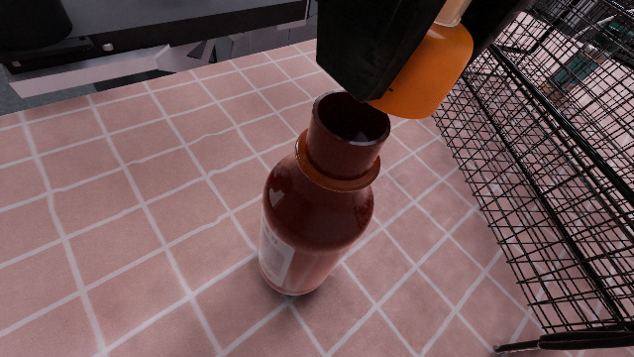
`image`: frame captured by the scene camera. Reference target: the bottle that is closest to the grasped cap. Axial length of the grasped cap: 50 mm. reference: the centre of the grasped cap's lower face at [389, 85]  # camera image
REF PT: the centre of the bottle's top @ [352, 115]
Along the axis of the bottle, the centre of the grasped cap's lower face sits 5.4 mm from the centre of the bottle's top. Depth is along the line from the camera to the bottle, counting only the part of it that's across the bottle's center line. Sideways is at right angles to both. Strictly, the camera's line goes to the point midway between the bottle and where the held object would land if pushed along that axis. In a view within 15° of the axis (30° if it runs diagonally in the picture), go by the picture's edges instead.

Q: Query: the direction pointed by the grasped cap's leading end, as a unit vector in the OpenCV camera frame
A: [-0.27, 0.59, 0.76]
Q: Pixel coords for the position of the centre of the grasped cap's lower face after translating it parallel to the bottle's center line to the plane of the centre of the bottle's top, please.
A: [383, 99]
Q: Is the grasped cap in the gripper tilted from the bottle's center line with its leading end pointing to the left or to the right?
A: Left
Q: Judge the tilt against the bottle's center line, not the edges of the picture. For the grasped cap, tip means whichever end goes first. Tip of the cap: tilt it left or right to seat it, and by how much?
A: Right by 3°
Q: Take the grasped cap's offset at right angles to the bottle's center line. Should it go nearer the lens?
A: Yes
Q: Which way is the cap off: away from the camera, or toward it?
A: away
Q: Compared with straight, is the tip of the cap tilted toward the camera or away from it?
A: The tip is tilted 4° toward the camera.
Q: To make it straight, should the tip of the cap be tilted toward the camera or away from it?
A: The tip should be tilted 4° away from the camera.
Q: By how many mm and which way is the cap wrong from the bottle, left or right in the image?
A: 6.8 mm right
